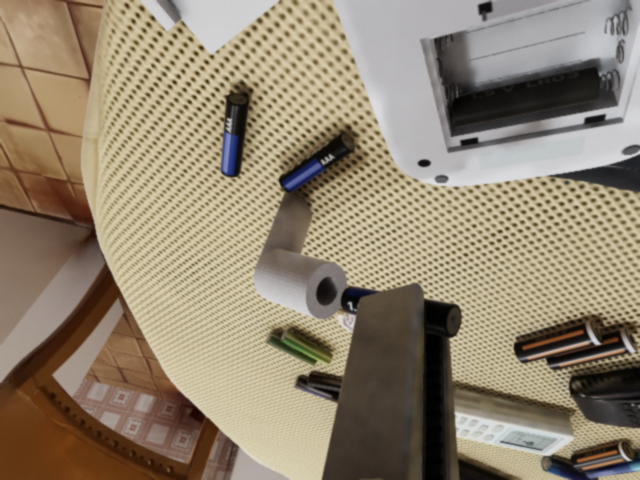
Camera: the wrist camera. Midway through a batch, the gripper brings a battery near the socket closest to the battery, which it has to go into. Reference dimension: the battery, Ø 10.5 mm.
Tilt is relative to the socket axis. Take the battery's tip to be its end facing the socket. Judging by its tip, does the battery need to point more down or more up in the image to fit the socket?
up
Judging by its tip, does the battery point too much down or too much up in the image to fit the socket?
down
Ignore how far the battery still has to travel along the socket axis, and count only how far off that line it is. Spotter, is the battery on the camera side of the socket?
Yes
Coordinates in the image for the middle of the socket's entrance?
[327, 291]
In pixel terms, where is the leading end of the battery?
[349, 299]
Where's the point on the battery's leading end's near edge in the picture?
[340, 296]
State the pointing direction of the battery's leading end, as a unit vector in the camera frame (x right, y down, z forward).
[-0.70, -0.06, 0.71]
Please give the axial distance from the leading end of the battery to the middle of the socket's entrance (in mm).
20 mm
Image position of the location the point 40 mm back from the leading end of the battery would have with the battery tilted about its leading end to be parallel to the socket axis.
[442, 329]
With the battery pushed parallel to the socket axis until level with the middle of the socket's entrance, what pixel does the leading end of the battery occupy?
[312, 287]
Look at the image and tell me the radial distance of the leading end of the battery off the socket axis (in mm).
9 mm
